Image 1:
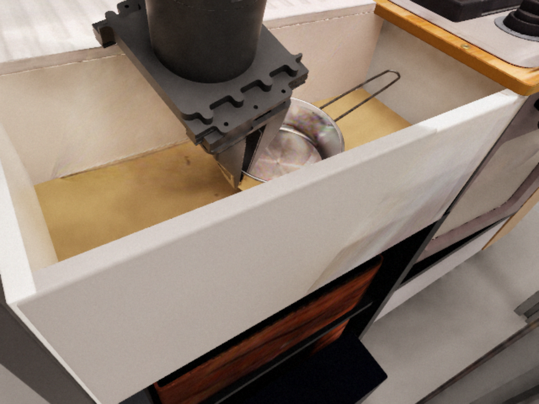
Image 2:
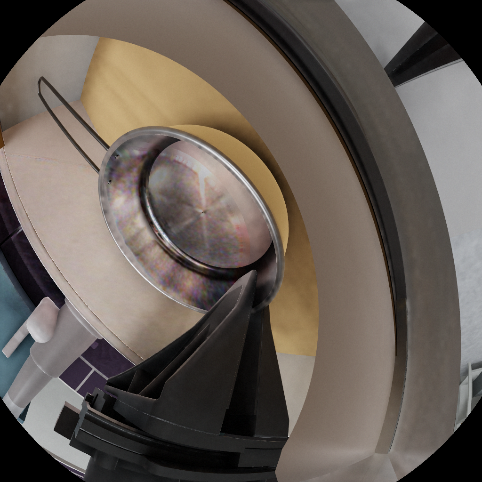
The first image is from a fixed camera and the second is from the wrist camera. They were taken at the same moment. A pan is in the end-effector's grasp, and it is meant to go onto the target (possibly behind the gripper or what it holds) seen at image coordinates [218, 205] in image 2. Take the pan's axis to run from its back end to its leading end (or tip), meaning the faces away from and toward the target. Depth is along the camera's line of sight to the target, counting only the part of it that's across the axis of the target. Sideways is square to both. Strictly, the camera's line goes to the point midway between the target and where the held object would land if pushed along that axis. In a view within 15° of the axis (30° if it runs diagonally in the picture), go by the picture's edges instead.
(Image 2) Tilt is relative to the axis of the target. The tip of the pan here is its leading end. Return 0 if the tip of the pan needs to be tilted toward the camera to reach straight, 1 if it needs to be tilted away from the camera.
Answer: 0
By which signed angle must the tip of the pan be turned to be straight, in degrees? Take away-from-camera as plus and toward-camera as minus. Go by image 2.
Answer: -6°
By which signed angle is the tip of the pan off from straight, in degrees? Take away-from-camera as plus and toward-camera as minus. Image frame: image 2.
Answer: +6°
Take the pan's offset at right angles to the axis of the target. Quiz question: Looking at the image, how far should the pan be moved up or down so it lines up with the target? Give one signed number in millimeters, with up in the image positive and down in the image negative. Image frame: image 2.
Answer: -2.3 mm
